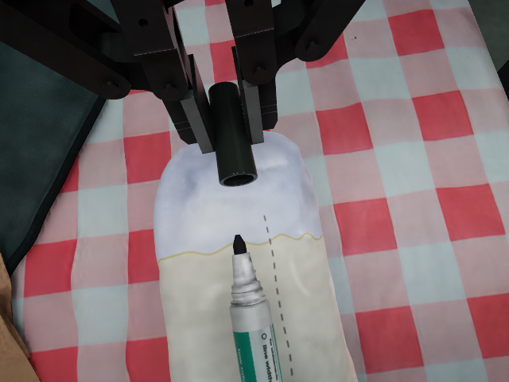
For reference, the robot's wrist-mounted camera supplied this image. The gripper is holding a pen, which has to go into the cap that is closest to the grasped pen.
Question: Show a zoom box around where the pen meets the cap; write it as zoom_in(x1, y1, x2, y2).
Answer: zoom_in(130, 140, 300, 310)
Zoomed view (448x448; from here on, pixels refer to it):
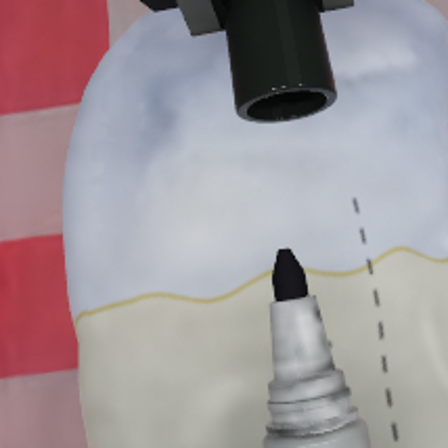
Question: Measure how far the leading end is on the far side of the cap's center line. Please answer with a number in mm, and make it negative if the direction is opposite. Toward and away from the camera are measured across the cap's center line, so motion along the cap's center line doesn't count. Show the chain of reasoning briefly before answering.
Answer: Leading end at (283, 248), cap at (287, 105)
Gap along the axis ≈ 23.0 mm
Pushed straight in, it lands at (260, 104)
Its miss has a component of 5.8 px nearer to the camera
Scale that way ≈ 2.04 px/mm
Offset = 5.8 / 2.04 = 2.8 mm
So: -2.8
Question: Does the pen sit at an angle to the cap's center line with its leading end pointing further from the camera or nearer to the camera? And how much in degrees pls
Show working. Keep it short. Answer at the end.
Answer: If it were straight, the pen would be seen about 79° from end-on
It's seen about 90° from end-on
Its tail end leans 90 - 79 = 11° further from the camera, so its leading end points nearer to the camera
So: 11° nearer
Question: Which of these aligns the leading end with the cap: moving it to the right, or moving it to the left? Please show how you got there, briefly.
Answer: Leading end at (283, 248), cap at (287, 105)
Gap along the axis ≈ 23.0 mm
Pushed straight in, it lands at (260, 104)
Its miss has a component of 26.6 px to the left
Scale that way ≈ 6.38 px/mm
Offset = 26.6 / 6.38 = 4.2 mm
So: Right
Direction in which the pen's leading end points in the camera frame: [-0.17, -0.98, 0.09]
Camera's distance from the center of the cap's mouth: 16.8 cm
